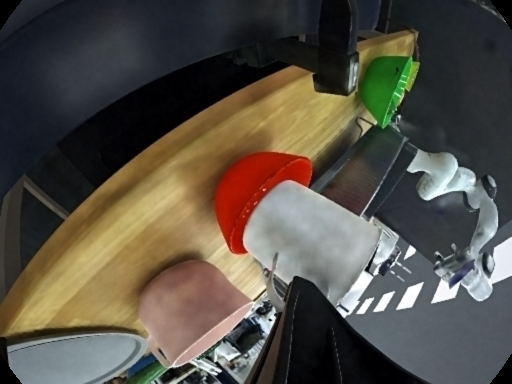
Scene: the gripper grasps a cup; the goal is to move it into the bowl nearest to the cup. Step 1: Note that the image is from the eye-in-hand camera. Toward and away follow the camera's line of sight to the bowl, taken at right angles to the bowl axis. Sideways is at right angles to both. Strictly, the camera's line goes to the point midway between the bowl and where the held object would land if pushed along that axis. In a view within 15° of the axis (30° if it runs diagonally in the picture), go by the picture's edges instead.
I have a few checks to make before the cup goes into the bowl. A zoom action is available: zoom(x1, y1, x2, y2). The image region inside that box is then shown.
zoom(110, 70, 420, 380)
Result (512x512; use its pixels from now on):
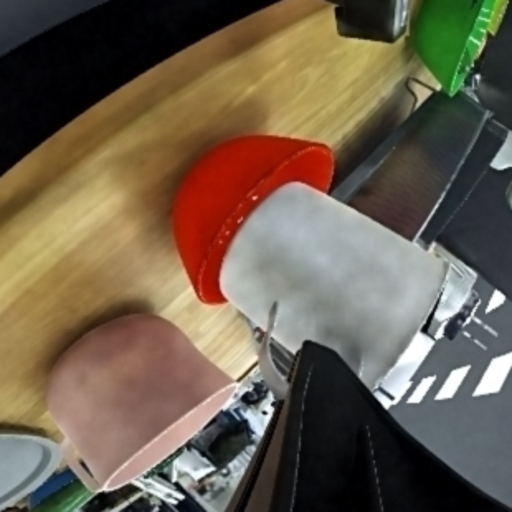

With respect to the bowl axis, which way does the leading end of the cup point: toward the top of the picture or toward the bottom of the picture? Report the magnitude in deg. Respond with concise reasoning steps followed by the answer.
Leading end at (264, 240)
50 mm back along its center line: (349, 297)
If it were straight, that would be at (344, 305)
The difference has a component of 9.7 px toward the top of the picture
At about 2.23 px/mm, that's 9.7 / 2.23 = 4.3 mm
Its tail end leans asin(4.3 / 50) = 5° that way, so its leading end points toward the bottom of the picture
So: Down, 5°

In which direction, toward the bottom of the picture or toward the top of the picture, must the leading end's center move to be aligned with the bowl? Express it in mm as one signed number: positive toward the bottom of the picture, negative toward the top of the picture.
-6.3

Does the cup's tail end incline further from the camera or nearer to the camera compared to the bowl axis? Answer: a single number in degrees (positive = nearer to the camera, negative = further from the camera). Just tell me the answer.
+3

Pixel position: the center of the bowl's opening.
(272, 231)

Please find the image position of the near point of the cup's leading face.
(239, 222)

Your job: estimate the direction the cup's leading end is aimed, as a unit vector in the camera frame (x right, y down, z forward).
[-0.74, -0.47, 0.48]

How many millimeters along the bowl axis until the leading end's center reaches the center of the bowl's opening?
7.5 mm

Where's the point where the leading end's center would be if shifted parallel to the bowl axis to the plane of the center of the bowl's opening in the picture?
(253, 231)
